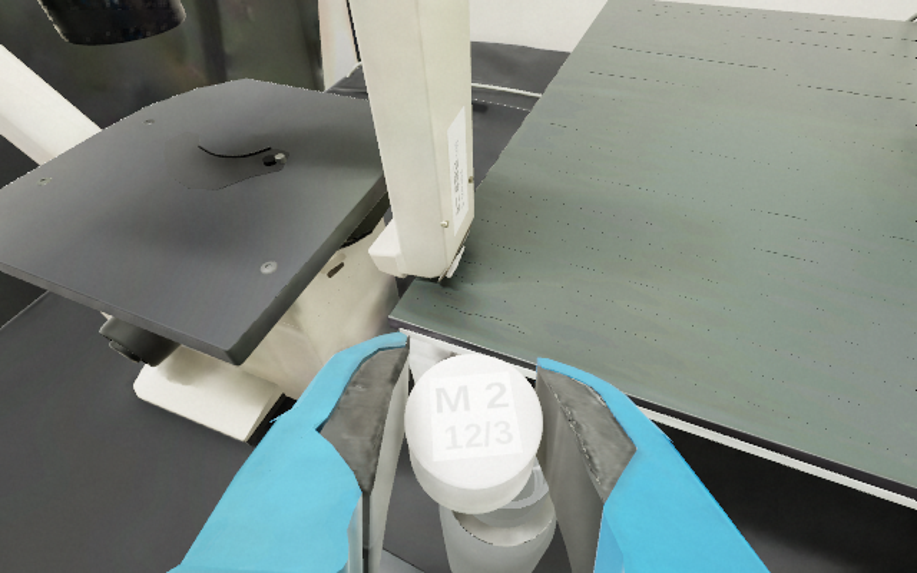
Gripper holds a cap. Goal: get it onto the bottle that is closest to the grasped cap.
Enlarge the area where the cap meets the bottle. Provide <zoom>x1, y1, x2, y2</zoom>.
<zoom>320, 300, 580, 560</zoom>
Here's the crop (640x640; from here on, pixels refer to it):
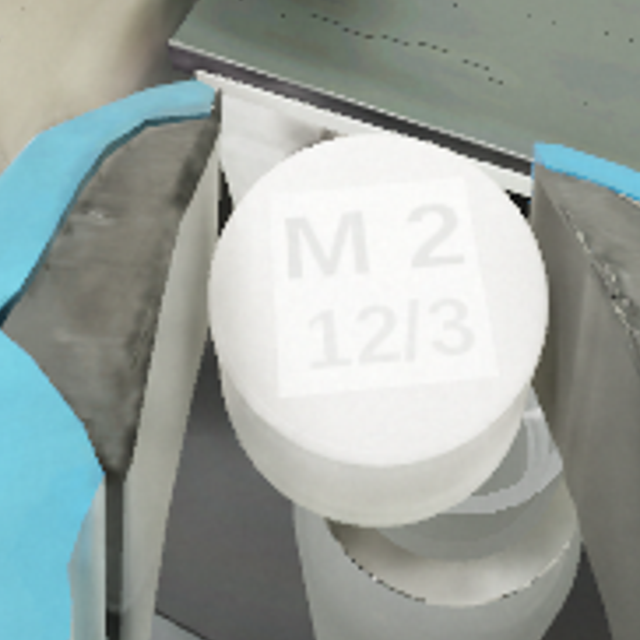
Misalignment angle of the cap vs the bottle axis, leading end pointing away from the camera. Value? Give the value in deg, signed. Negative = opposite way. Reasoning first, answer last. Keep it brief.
If it were straight, the cap would be seen about 22° from end-on
It's seen about 18° from end-on
Its rear end leans 22 - 18 = 4° toward the camera, so its leading end points away from the camera
So: +4
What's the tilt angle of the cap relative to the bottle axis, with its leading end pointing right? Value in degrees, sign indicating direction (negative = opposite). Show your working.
Leading end at (374, 357)
20 mm back along its center line: (376, 302)
If it were straight, that would be at (375, 293)
The difference has a component of 2.6 px right
At about 8.24 px/mm, that's 2.6 / 8.24 = 0.3 mm
Its rear end leans asin(0.3 / 20) = 1° that way, so its leading end points left
So: -1
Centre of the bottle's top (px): (457, 376)
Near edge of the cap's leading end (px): (355, 525)
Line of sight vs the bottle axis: 21°
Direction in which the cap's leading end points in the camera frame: [0.01, 0.62, 0.78]
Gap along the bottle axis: 4.3 mm
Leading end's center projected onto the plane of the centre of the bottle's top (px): (374, 369)
